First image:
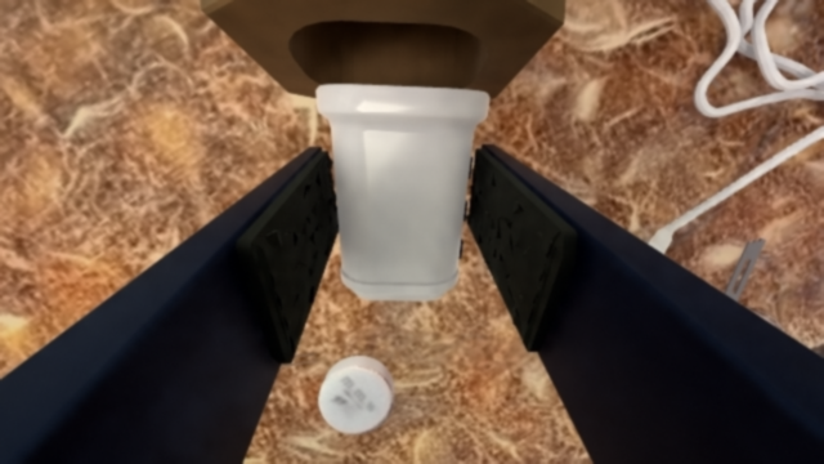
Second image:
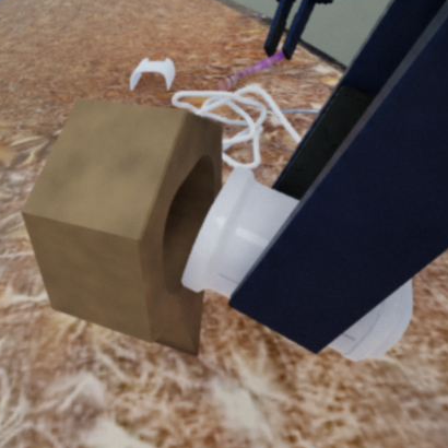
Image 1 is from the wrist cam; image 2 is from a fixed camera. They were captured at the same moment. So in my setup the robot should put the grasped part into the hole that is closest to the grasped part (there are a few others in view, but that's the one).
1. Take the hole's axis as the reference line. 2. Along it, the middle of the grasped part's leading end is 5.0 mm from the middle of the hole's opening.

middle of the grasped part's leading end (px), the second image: [210, 222]
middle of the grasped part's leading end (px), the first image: [403, 91]
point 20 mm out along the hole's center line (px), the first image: [390, 148]
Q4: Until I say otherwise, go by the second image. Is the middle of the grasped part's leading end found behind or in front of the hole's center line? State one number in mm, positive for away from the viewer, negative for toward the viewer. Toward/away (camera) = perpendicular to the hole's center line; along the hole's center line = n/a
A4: 3.7
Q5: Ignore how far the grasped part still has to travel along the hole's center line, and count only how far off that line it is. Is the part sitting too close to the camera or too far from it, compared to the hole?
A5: Too far
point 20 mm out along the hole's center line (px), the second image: [252, 234]
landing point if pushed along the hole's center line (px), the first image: [404, 71]
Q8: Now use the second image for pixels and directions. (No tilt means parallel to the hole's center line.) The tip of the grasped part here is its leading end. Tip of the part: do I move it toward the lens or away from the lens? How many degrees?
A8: Away from the lens, 10°
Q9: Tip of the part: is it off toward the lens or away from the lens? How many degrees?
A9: Toward the lens, 10°
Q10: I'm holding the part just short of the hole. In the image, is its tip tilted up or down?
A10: Up
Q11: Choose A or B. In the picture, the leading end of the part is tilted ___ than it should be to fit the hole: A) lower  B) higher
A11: B
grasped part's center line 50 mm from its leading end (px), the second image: [360, 292]
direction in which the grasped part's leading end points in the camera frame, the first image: [0.04, -0.92, -0.39]
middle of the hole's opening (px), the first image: [390, 68]
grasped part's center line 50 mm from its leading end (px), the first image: [400, 258]
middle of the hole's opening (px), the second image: [192, 222]
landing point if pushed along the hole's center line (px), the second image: [195, 220]
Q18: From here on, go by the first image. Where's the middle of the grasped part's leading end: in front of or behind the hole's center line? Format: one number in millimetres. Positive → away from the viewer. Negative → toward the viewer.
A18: 1.6
